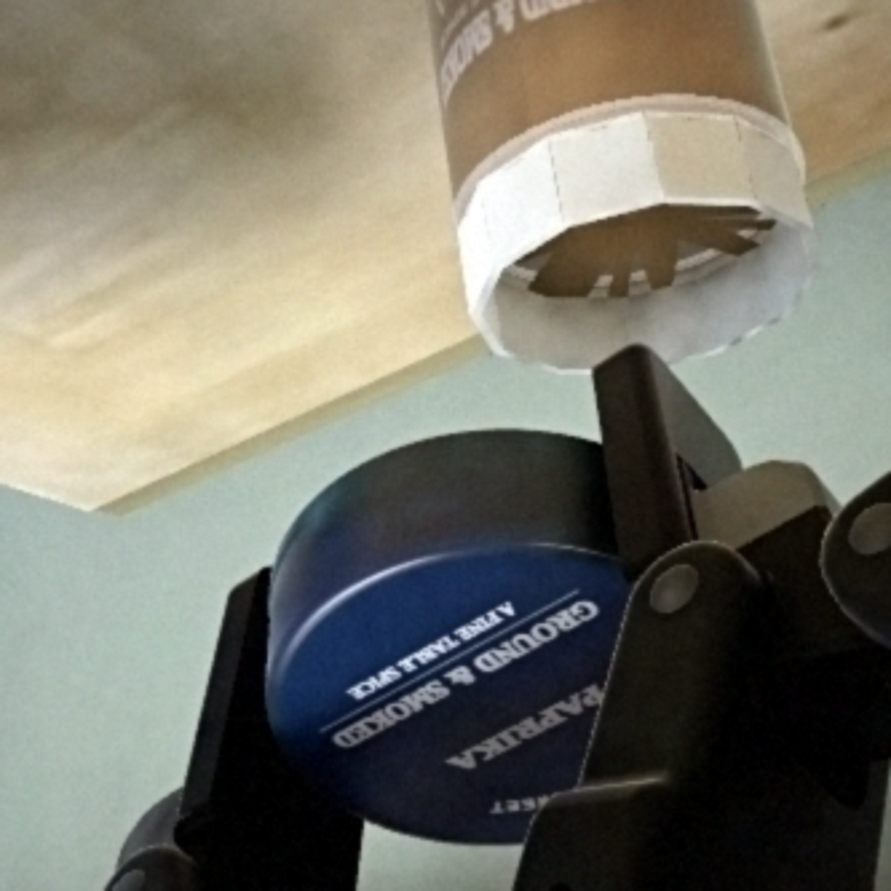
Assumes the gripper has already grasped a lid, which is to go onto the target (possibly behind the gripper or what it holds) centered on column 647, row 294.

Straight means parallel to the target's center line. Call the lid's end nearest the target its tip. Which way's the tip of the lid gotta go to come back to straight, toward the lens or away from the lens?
Toward
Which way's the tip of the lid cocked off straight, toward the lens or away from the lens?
Away
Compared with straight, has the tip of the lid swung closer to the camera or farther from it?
farther
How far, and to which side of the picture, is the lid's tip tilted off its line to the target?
2° to the right
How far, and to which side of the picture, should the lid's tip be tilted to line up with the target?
2° to the left
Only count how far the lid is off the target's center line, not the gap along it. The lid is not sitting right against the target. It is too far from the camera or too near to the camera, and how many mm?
Too near to the camera, by 5.9 mm.
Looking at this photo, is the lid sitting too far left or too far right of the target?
It's sitting too far left.
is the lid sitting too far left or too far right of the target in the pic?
too far left
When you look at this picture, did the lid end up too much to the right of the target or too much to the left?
left
